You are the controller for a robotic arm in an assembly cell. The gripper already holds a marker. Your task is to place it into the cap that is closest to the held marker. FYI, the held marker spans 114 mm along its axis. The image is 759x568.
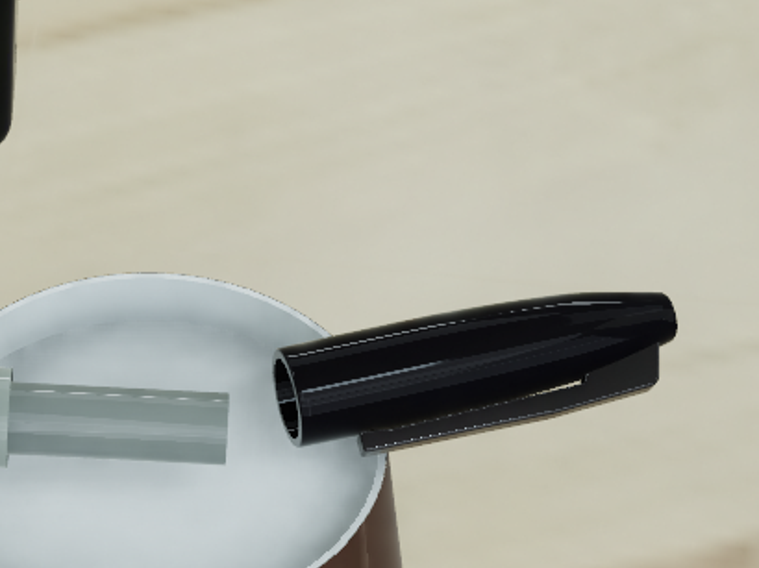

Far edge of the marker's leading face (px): (226, 431)
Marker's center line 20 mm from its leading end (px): (64, 421)
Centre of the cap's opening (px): (286, 398)
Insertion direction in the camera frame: [0.96, -0.21, 0.17]
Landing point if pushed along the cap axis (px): (302, 413)
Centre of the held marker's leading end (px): (227, 429)
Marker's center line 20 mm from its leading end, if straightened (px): (70, 463)

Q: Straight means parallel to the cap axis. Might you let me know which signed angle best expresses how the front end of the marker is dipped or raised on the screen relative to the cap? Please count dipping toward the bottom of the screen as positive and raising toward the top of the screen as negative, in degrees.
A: +15°

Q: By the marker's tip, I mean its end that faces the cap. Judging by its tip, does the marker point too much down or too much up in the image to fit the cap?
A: down

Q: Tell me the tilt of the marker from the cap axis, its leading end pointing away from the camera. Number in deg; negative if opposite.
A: -10
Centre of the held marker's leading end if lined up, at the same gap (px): (212, 414)
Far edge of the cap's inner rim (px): (278, 400)
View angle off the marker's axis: 89 deg
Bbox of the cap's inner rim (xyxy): [274, 358, 298, 438]
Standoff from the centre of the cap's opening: 9.7 mm

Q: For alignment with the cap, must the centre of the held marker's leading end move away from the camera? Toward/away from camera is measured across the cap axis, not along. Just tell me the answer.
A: Yes
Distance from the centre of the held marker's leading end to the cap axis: 7.4 mm
